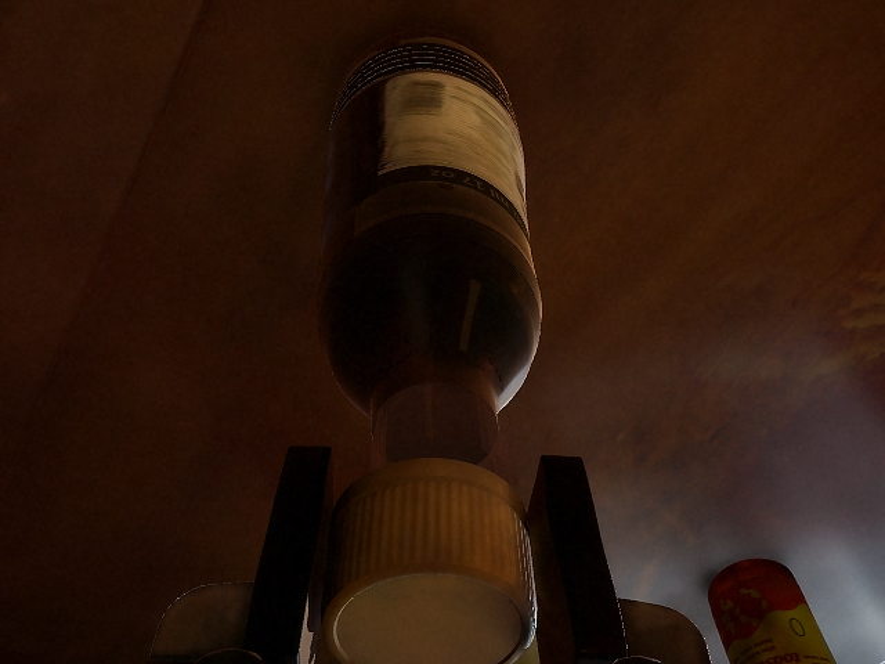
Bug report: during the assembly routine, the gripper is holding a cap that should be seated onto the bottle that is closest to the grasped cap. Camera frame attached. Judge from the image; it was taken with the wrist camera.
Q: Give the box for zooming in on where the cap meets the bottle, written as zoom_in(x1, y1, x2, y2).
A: zoom_in(220, 284, 600, 664)
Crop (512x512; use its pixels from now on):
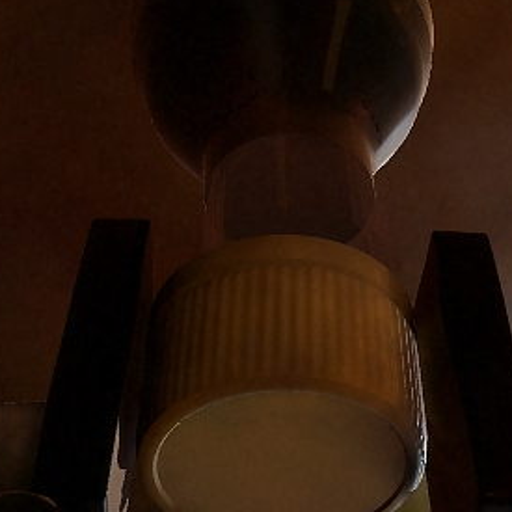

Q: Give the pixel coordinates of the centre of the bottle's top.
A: [299, 282]

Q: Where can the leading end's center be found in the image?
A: [281, 329]

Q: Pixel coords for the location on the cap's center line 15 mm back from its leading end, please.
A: [282, 434]

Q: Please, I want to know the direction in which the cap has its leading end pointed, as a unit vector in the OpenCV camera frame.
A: [-0.02, -0.58, 0.81]

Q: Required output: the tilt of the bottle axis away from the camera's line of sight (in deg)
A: 47

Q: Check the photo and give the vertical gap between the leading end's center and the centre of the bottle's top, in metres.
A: 0.011

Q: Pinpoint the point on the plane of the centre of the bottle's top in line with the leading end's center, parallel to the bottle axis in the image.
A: [279, 267]

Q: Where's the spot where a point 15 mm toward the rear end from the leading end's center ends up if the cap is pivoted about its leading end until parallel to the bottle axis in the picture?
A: [285, 432]

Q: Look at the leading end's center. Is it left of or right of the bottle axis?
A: left

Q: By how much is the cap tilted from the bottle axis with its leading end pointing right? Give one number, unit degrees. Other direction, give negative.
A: 1

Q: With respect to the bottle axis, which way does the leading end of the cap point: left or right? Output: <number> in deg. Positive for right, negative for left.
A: 1

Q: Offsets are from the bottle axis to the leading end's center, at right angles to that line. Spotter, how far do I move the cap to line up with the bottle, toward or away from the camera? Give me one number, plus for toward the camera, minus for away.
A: -3 mm

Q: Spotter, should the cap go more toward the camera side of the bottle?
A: No
